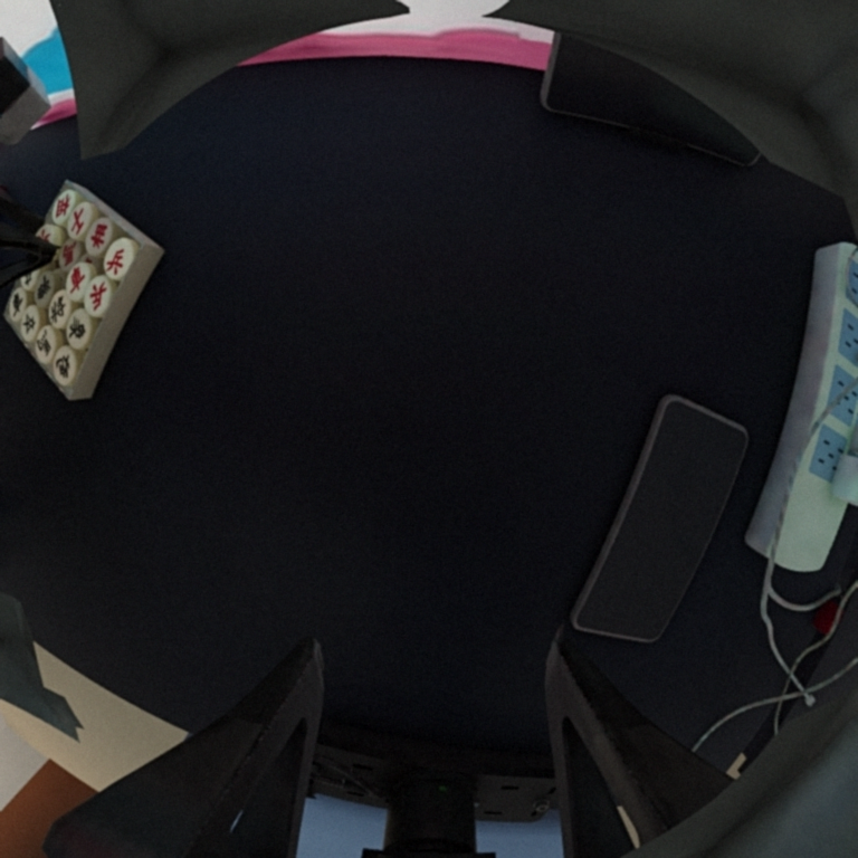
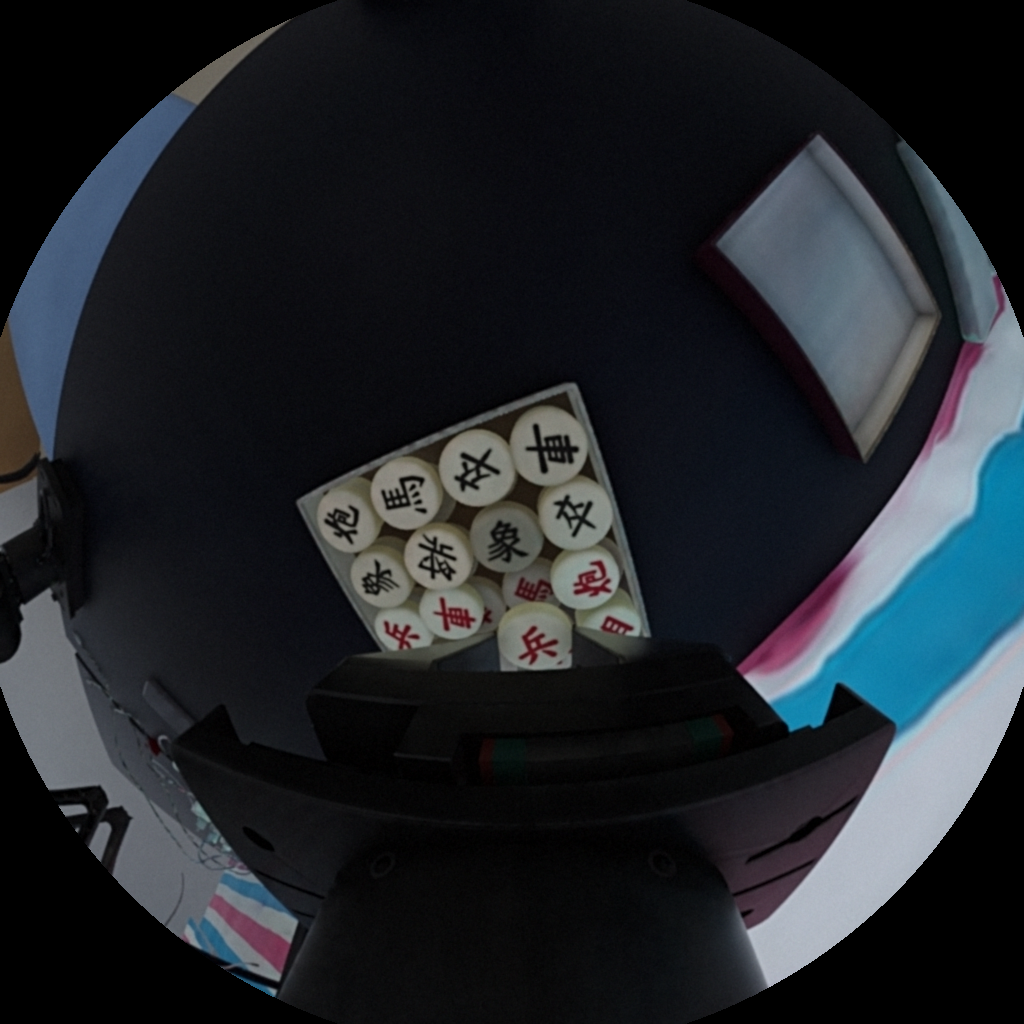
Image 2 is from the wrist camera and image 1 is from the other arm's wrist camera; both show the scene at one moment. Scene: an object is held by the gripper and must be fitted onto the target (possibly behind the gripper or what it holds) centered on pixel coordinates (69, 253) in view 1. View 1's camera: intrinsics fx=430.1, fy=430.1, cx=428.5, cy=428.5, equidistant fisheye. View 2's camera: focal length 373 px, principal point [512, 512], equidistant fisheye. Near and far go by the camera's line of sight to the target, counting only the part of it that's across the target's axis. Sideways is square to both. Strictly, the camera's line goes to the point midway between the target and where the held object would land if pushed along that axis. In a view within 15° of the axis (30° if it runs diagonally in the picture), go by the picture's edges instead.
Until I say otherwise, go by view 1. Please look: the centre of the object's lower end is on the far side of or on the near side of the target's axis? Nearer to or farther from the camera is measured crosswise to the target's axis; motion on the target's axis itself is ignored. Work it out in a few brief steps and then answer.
View 1: leading end at [50, 245], target at [69, 253]
View 2: leading end at [535, 628], target at [533, 593]
Let g be the gap along the axis, d the offset away from view 1's camera, and s the offset downward in view 1
s ≈ -2.3 mm
In view 1 it looks 15.5 mm out along the axis: 0.79 g + 0.61 d = 15.5
In view 2 it looks 13.3 mm out along the axis: 0.53 g - 0.49 d - 0.69 s = 13.3
Solving: g = 20.7 mm, d = -1.5 mm
Final answer: Near side
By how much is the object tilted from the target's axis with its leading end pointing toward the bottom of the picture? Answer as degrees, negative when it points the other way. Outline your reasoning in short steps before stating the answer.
Leading end at [50, 245]
10 mm back along its center line: [40, 243]
If it were straight, that would be at [40, 242]
The difference has a component of 0.1 px toward the bottom of the picture
At about 1.54 px/mm, that's 0.1 / 1.54 = 0.1 mm
Its back end leans asin(0.1 / 10) = 1° that way, so its leading end points toward the top of the picture
Final answer: -1
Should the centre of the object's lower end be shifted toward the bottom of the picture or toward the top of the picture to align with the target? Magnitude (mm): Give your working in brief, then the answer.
Leading end at [50, 245], target at [69, 253]
Gap along the axis ≈ 20.8 mm
Pushed straight on, it lands at [71, 251]
Its miss has a component of 3.3 px toward the top of the picture
Scale that way ≈ 1.42 px/mm
Offset = 3.3 / 1.42 = 2.3 mm
Final answer: Down, 2.3 mm
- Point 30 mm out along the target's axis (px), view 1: [39, 246]
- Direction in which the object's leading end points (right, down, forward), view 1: [0.02, -0.14, 0.99]
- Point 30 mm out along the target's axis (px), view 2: [534, 638]
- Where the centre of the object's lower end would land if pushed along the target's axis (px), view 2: [534, 598]
